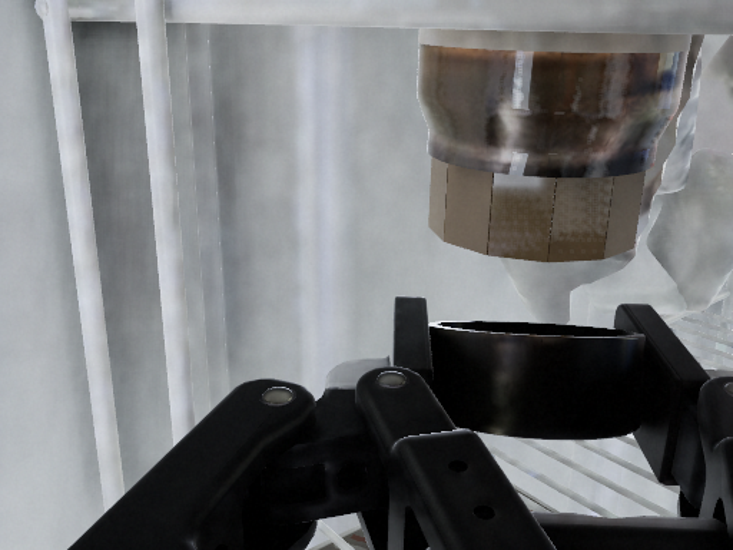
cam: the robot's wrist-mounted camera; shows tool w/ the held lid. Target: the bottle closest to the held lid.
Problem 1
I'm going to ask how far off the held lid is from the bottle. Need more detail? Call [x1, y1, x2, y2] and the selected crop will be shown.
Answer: [313, 100, 733, 520]
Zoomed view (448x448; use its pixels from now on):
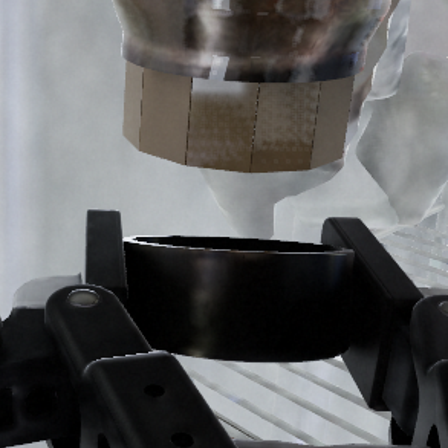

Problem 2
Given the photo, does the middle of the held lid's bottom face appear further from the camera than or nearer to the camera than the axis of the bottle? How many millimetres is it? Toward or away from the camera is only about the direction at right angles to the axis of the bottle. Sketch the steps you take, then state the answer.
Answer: Leading end at x=234, y=243, bottle at x=231, y=139
Gap along the axis ≈ 22.5 mm
Pushed straight on, it lands at x=245, y=131
Its miss has a component of 9.0 px further from the camera
Scale that way ≈ 1.42 px/mm
Offset = 9.0 / 1.42 = 6.3 mm
Final answer: Further, 6.3 mm

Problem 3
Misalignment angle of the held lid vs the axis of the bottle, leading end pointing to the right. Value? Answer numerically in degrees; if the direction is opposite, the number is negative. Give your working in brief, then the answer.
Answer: Leading end at x=234, y=243
10 mm back along its center line: x=232, y=294
If it were straight, that would be at x=229, y=289
The difference has a component of 3.1 px to the right
At about 5.21 px/mm, that's 3.1 / 5.21 = 0.6 mm
Its tail end leans asin(0.6 / 10) = 3° that way, so its leading end points to the left
Final answer: -3

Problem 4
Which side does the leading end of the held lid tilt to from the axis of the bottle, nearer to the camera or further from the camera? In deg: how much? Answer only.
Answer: Further, 19°
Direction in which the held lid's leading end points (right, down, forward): [0.04, -1.00, 0.00]
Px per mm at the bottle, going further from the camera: 1.5
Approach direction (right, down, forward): [0.02, -0.94, -0.33]
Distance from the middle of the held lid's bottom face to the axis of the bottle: 6.7 mm
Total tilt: 19°
